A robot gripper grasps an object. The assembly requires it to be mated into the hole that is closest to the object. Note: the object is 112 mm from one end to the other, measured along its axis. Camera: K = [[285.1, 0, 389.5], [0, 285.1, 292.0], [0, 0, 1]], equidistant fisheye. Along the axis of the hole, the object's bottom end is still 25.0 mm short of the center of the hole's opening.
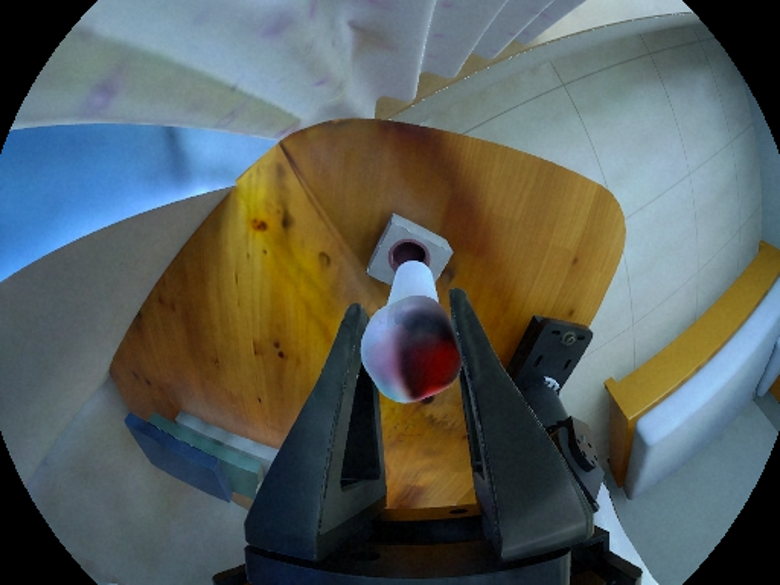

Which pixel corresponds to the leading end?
(414, 278)

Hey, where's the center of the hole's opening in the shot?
(409, 258)

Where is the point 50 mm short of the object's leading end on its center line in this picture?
(414, 303)

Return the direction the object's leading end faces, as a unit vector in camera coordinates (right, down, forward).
[0.08, -0.29, 0.96]

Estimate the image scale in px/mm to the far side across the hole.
1.3

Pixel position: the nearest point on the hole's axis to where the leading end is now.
(410, 271)

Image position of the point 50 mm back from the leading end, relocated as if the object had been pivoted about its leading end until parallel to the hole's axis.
(417, 318)

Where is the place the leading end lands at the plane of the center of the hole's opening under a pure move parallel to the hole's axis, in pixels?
(412, 264)

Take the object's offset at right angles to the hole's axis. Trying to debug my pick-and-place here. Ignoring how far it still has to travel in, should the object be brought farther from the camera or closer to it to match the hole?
Closer

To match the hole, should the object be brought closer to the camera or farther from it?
Closer

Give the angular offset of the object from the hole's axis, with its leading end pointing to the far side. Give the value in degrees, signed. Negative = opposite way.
9.7

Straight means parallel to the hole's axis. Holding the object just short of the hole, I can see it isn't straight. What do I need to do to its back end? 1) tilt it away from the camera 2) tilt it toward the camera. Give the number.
1

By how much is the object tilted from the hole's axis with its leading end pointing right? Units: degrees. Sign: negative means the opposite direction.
1.1
